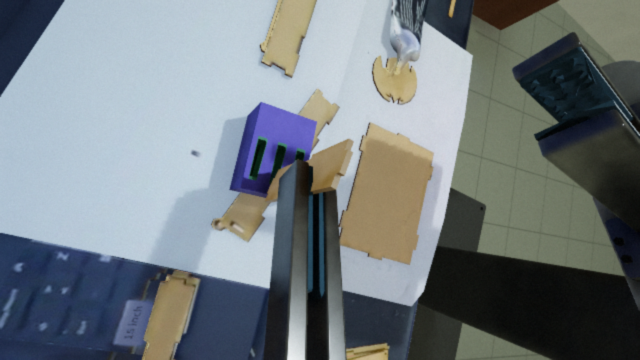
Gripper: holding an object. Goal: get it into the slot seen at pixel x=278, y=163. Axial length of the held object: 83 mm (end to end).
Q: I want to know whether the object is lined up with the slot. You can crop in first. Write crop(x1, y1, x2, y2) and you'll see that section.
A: crop(230, 130, 370, 270)
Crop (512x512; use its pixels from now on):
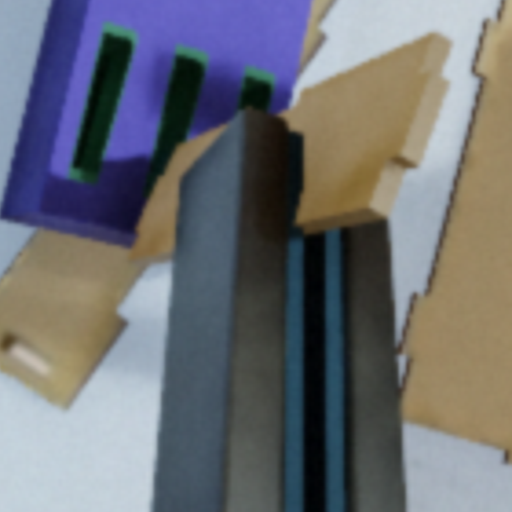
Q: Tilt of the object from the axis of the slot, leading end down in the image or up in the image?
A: Down
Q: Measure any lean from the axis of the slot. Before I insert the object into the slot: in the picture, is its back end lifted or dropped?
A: Lifted
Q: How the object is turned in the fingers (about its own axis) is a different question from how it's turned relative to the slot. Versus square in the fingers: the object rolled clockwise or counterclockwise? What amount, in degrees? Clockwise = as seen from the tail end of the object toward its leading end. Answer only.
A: Clockwise, 13°
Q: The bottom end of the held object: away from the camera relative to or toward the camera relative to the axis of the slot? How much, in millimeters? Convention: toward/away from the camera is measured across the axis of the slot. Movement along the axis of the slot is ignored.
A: Toward, 8.2 mm
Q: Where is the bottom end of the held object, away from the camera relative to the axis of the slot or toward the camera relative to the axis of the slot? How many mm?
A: Toward, 8.2 mm
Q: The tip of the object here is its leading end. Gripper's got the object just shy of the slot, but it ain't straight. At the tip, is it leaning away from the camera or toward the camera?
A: Toward
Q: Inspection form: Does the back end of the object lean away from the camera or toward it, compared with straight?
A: The back end leans 3° away from the camera.
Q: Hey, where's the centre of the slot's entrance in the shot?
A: (176, 124)
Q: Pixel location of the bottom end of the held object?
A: (153, 207)
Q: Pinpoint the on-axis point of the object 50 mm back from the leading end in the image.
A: (285, 164)
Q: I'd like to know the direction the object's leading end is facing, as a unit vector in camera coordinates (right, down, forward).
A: [-0.46, 0.13, 0.88]
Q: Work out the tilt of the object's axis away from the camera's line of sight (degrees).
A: 20°
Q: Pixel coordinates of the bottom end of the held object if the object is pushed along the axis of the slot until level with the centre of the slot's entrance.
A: (148, 208)
